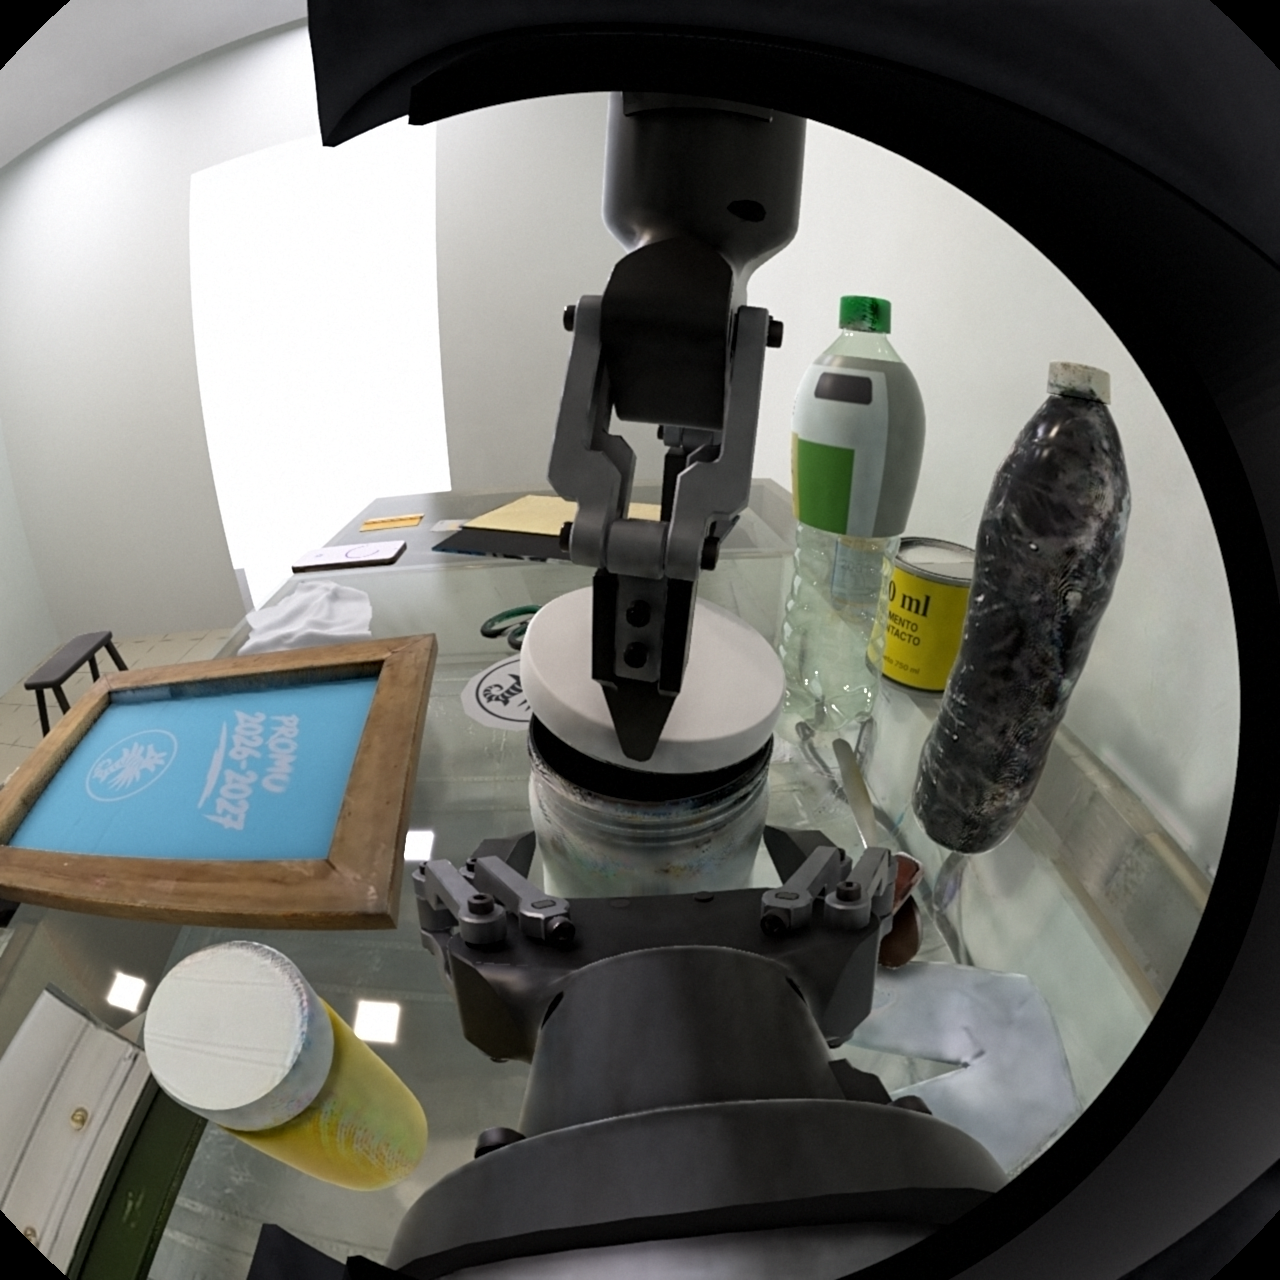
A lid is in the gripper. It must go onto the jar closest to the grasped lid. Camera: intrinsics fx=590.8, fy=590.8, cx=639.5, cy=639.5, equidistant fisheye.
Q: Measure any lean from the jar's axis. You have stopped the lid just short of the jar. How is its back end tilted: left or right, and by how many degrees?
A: Right, 10.3°
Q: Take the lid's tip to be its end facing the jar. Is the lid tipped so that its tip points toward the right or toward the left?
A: Its tip points toward the left.
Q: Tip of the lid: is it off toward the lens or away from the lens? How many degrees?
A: Away from the lens, 5.3°
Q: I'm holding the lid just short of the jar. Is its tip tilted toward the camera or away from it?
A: Away from the camera.
